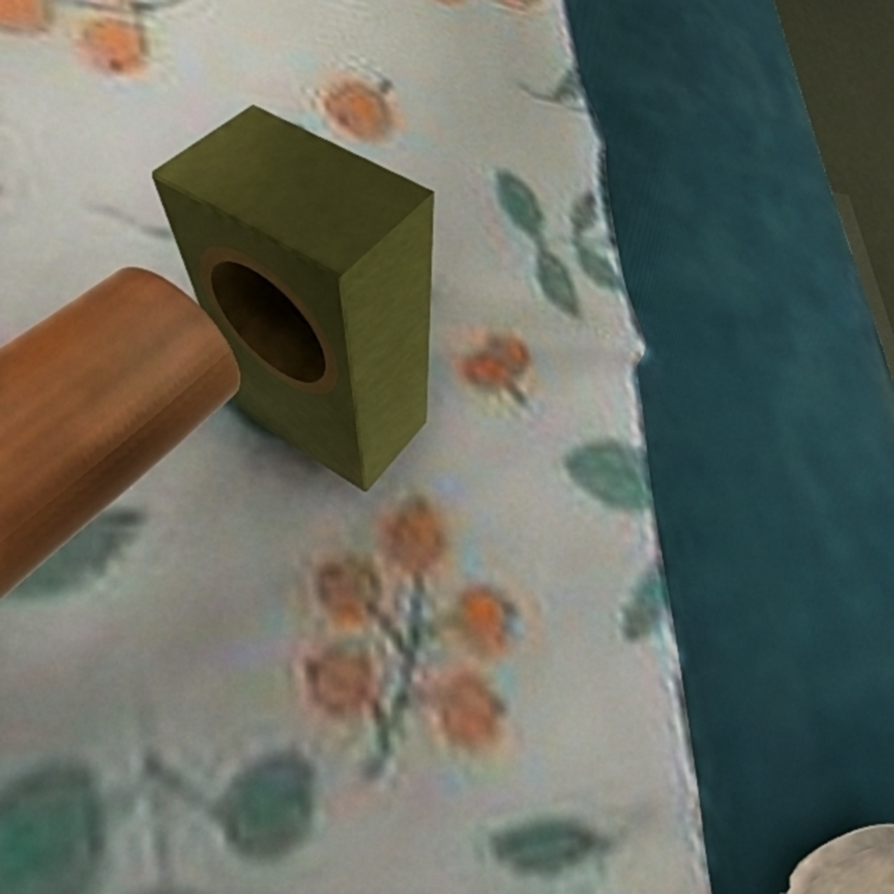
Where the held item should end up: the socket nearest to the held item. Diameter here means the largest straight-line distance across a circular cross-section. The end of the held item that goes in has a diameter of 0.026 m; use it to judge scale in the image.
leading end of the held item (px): [184, 332]
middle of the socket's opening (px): [267, 325]
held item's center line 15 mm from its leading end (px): [114, 387]
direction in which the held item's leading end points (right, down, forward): [0.51, -0.66, 0.56]
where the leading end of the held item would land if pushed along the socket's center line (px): [261, 268]
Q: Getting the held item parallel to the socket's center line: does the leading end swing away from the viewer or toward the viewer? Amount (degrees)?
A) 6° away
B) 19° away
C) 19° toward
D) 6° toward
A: D
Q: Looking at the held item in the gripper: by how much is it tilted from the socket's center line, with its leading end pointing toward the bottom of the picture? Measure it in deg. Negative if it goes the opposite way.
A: 1
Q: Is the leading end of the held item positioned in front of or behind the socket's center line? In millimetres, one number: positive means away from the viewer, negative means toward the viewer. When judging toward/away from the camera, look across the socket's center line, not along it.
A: -14.1
